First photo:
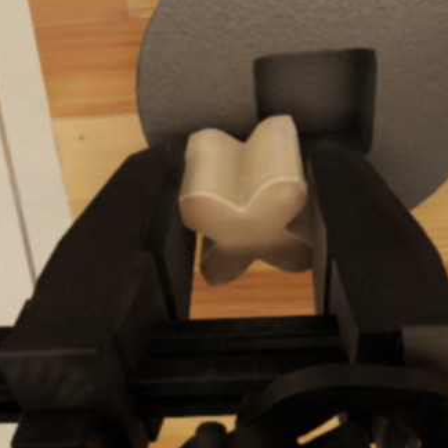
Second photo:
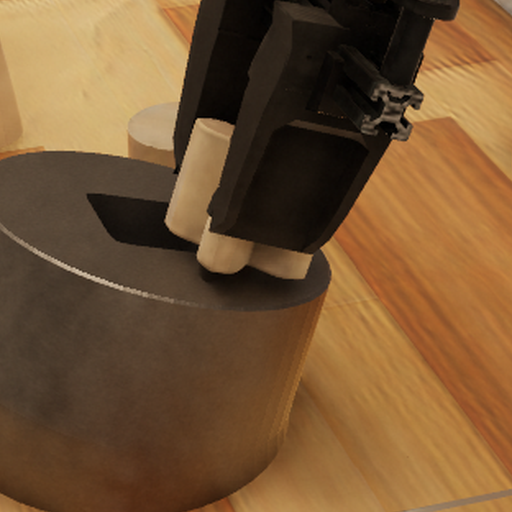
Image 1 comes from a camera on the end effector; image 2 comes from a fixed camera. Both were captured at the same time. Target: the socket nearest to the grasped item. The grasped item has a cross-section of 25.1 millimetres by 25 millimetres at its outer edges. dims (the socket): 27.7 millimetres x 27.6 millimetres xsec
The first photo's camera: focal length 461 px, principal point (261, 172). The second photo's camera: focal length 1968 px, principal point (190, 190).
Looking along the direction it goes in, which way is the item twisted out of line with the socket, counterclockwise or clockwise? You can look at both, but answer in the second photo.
It's twisted 8° counterclockwise out of line.
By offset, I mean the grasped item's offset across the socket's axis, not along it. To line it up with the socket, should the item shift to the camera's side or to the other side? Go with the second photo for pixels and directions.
the other side
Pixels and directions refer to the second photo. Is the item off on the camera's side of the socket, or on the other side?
the camera's side
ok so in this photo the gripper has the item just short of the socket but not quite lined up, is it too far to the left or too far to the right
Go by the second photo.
too far to the right
